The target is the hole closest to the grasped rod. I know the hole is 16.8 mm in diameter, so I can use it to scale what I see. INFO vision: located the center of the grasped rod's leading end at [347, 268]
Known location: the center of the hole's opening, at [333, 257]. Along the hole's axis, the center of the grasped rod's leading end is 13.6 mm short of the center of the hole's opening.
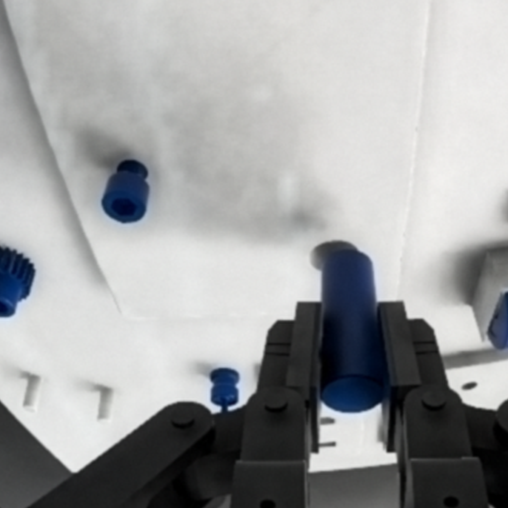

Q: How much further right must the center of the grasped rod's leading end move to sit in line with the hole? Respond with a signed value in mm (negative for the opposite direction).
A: -3.8
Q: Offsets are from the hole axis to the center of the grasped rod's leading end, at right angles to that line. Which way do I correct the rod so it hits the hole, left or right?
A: left
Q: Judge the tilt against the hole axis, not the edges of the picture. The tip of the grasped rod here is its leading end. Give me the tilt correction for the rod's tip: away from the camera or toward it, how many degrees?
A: Toward the camera, 12°
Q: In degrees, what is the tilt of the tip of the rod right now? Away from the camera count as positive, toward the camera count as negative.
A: +12°
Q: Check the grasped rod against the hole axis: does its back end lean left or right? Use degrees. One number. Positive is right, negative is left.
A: -4
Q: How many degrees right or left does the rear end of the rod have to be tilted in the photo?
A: 4° right.
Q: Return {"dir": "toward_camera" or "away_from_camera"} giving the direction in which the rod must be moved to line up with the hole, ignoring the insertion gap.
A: {"dir": "away_from_camera"}
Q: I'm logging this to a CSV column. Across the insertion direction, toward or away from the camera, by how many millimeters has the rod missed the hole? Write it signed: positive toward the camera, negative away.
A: 10.3
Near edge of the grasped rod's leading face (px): [344, 248]
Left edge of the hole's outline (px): [308, 260]
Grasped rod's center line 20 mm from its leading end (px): [349, 313]
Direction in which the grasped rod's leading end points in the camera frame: [-0.01, -0.45, 0.90]
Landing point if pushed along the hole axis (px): [342, 235]
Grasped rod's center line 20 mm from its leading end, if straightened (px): [355, 322]
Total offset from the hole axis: 11.0 mm
